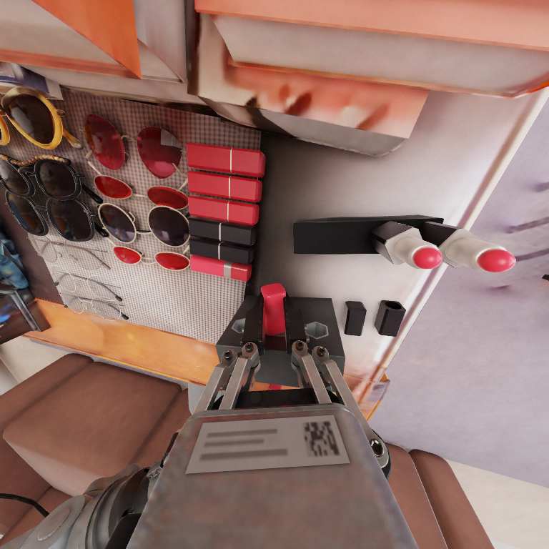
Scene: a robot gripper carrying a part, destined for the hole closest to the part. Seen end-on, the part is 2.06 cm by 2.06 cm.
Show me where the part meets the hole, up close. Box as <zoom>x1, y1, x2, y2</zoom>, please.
<zoom>220, 270, 320, 370</zoom>
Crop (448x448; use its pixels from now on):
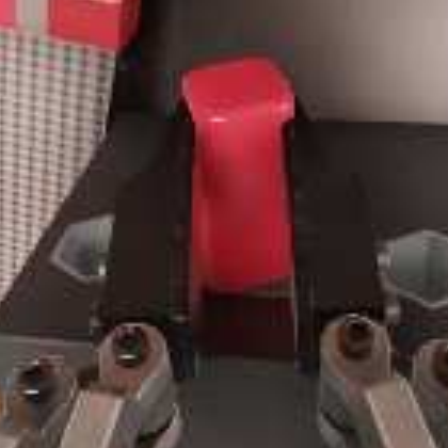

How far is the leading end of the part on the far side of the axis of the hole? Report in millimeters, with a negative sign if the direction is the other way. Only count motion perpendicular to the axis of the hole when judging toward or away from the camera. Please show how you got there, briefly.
Leading end at (247, 252), hole at (260, 255)
Gap along the axis ≈ 1.1 mm
Pushed straight in, it lands at (247, 256)
Its miss has a component of 0.1 px nearer to the camera
Scale that way ≈ 2.89 px/mm
Offset = 0.1 / 2.89 = 0.0 mm
Answer: 0.0

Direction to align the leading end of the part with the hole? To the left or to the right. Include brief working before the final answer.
Leading end at (247, 252), hole at (260, 255)
Gap along the axis ≈ 1.1 mm
Pushed straight in, it lands at (247, 256)
Its miss has a component of 12.5 px to the left
Scale that way ≈ 4.31 px/mm
Offset = 12.5 / 4.31 = 2.9 mm
Answer: right

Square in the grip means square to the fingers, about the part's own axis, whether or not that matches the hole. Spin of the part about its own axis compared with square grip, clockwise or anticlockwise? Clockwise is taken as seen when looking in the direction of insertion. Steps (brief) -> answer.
Across its leading end, its midline runs from (204, 262) to (289, 242)
Square in the fingers, that would run from (203, 254) to (291, 250)
So it's rolled about 14° anticlockwise
Answer: anticlockwise

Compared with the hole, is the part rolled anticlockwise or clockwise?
anticlockwise

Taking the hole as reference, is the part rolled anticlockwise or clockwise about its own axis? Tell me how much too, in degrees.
25 deg anticlockwise

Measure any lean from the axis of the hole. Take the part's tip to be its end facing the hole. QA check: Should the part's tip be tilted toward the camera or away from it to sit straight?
The tip should be tilted 4° toward the camera.

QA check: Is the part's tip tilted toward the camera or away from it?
The tip is tilted 4° away from the camera.
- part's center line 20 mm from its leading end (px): (243, 183)
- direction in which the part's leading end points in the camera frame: [0.05, 0.89, 0.46]
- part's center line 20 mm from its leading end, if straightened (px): (241, 179)
